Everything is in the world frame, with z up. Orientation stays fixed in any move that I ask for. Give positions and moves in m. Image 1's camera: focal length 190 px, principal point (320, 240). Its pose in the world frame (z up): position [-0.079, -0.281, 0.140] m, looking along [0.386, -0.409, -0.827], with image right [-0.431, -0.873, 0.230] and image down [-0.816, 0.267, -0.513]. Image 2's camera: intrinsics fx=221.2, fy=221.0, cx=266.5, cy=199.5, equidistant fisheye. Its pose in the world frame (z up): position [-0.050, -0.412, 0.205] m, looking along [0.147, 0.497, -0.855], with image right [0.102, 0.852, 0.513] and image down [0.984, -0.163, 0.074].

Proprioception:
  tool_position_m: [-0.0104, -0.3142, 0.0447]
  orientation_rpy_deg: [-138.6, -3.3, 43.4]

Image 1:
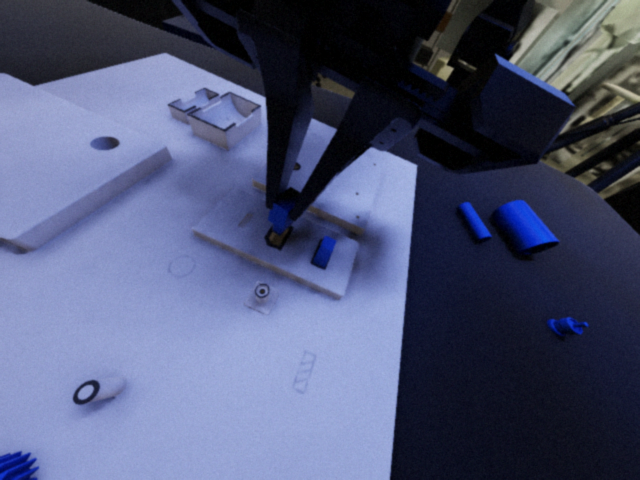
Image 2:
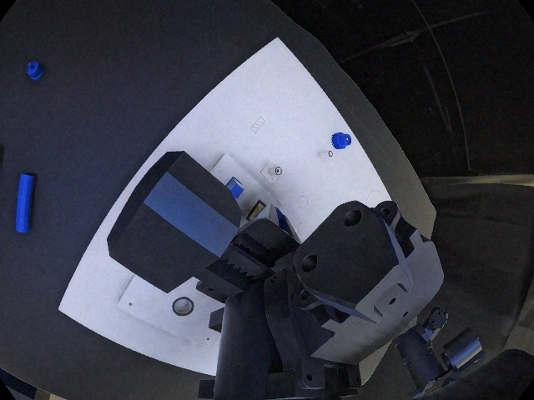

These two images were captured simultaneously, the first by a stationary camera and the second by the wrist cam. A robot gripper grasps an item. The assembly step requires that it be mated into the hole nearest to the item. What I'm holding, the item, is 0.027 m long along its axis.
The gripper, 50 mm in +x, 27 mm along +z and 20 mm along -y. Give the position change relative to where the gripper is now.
[0.0500, -0.0200, 0.0270]
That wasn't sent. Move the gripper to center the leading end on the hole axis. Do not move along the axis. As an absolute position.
[-0.0098, -0.3127, 0.0447]
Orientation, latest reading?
[-138.6, -3.3, 43.4]
